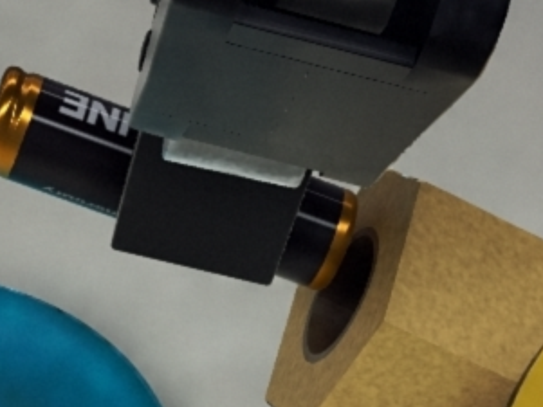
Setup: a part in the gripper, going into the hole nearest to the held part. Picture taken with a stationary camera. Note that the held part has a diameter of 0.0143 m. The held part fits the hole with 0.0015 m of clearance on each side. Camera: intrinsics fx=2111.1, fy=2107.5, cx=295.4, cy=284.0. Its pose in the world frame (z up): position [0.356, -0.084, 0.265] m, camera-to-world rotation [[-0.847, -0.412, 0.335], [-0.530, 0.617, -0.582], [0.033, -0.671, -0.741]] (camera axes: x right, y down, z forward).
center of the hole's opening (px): (339, 294)
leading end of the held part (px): (339, 243)
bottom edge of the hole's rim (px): (311, 354)
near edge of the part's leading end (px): (349, 247)
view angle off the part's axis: 79°
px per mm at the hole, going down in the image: 7.6
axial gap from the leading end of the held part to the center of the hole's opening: 2 mm
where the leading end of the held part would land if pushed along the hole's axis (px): (350, 248)

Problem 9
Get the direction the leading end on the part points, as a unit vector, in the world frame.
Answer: [-0.86, -0.39, -0.33]

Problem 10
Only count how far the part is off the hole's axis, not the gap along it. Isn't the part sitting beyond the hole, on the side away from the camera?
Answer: Yes

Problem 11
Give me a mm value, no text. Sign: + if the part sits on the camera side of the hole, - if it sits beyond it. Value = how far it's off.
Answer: -4

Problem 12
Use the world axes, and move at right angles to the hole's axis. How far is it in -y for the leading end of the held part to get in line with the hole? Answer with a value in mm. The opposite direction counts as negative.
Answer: -7

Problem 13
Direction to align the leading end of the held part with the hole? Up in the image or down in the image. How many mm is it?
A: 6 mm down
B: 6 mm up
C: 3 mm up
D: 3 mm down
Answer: A

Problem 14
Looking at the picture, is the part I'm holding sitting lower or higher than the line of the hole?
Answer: higher

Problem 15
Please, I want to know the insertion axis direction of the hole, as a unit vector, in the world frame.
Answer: [-0.81, -0.38, -0.46]

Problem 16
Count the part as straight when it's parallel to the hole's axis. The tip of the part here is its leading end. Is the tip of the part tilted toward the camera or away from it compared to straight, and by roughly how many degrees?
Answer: Toward the camera, 6°

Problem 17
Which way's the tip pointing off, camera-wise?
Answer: Toward the camera.

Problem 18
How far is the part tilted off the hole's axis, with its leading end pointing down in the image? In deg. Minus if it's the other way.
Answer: -5

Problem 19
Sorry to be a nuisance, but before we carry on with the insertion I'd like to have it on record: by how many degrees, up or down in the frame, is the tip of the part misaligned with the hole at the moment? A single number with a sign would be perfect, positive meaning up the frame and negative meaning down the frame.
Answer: +5°
